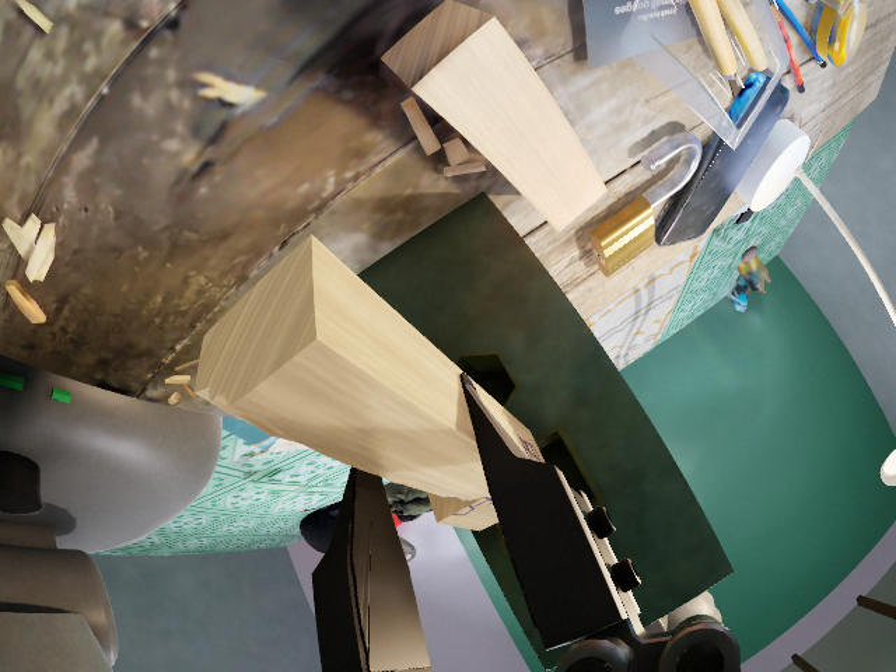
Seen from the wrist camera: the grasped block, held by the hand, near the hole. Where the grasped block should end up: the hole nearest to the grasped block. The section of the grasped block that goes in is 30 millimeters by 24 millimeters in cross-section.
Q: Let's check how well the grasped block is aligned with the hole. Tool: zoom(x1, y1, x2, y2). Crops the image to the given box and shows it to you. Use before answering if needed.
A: zoom(120, 222, 570, 672)
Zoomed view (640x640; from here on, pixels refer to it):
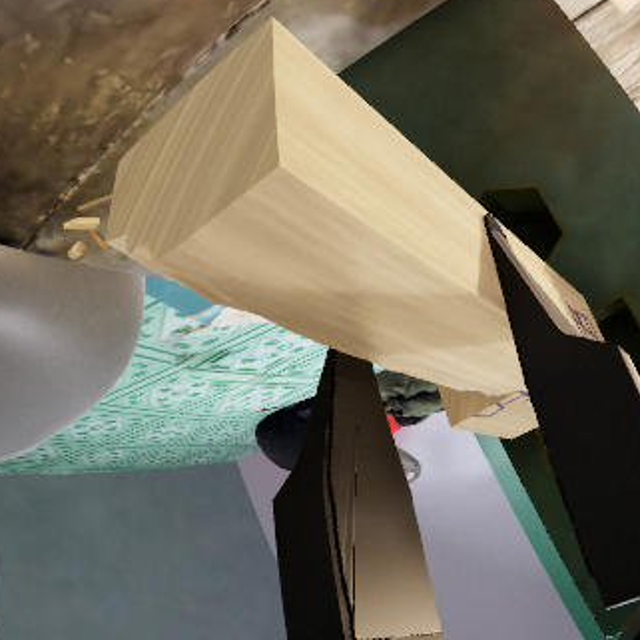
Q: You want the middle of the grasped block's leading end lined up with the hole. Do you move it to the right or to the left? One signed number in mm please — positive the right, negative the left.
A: 9
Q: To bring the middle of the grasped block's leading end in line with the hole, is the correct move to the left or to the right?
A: Right
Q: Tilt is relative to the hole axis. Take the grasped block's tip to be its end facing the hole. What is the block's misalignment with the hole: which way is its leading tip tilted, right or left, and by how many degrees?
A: Right, 10 degrees
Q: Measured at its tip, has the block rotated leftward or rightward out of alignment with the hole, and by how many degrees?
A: Rightward, 10°
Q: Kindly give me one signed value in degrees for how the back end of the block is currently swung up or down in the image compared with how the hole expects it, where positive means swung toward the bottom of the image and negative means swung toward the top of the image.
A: -12°
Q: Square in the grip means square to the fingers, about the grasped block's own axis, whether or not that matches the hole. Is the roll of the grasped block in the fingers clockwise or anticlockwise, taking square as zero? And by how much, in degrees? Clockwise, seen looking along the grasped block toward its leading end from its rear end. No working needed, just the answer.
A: 0°
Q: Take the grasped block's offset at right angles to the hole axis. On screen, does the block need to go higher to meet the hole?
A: No
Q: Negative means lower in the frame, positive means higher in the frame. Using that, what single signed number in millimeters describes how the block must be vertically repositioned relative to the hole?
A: -4 mm
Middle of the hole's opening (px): (588, 382)
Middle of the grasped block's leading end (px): (548, 368)
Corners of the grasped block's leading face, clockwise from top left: (480, 353), (583, 296), (624, 382), (511, 439)
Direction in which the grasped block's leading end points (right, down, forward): [0.50, 0.49, 0.72]
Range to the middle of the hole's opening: 14.1 cm
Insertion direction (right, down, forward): [0.35, 0.32, 0.88]
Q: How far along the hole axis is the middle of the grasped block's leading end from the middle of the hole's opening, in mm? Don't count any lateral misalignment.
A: Can't tell exactly from nearly end-on: probably 2 to 17 mm. A look from the side would help.
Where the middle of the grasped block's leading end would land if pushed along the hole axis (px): (553, 367)
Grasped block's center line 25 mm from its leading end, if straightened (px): (521, 371)
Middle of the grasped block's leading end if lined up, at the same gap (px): (584, 384)
